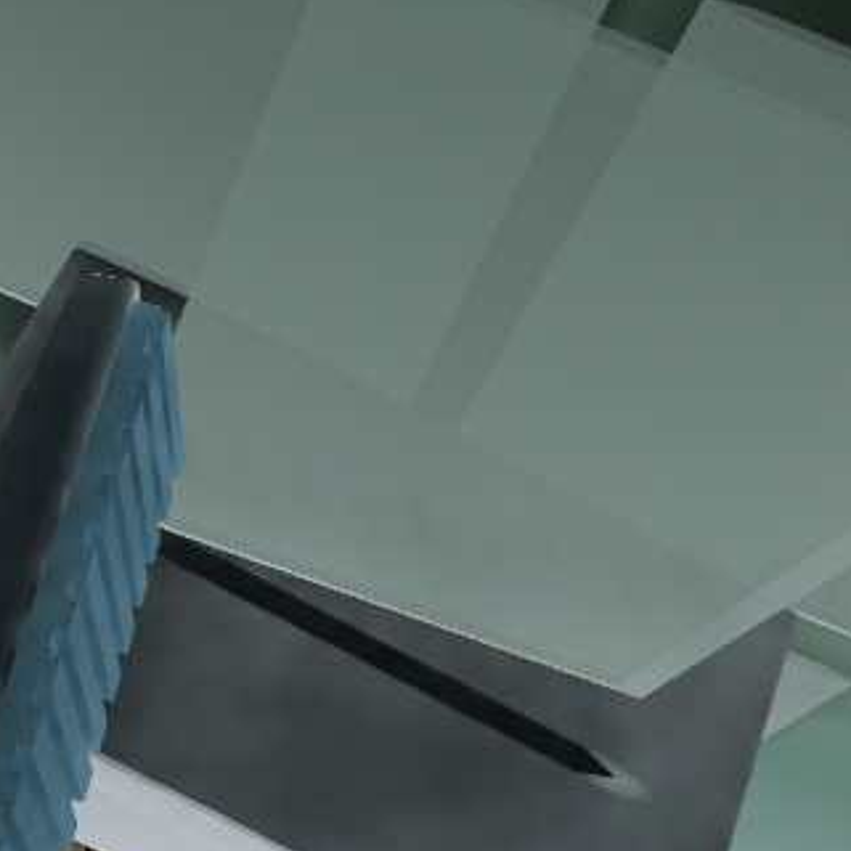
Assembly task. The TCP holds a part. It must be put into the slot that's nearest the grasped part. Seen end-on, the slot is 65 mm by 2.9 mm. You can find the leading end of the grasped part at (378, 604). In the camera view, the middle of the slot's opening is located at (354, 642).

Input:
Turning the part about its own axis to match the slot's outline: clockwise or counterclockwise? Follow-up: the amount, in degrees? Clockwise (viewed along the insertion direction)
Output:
Clockwise, 9°
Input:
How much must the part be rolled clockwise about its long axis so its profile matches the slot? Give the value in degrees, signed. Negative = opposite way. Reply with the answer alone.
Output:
9
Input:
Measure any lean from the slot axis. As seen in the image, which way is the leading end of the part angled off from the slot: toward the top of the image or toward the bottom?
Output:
bottom
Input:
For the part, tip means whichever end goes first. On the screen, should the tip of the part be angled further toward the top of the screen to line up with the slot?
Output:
Yes
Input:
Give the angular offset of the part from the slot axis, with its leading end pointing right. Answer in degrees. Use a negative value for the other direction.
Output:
-1
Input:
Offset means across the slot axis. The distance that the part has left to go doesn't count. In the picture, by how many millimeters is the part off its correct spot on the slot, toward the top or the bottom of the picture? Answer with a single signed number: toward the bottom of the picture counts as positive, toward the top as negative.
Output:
-3.9 mm
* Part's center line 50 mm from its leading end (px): (557, 409)
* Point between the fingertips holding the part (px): (580, 398)
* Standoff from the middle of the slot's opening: 1.7 mm
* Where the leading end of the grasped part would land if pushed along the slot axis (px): (374, 609)
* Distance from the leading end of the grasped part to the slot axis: 4.5 mm
